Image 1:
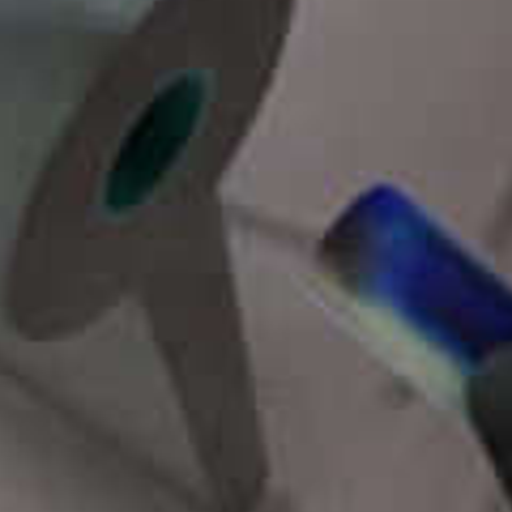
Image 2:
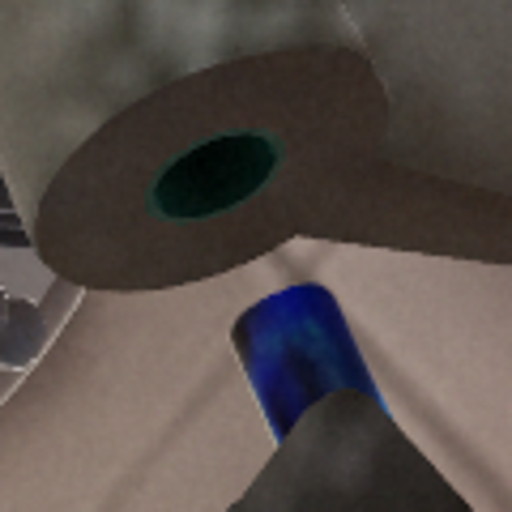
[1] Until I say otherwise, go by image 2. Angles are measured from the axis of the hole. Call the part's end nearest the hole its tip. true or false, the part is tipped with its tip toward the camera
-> true

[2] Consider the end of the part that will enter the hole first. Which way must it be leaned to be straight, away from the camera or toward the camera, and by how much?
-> Away from the camera, 9°

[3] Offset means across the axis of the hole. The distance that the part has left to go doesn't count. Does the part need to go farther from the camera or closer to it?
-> Farther from the camera, by 2.0 mm.
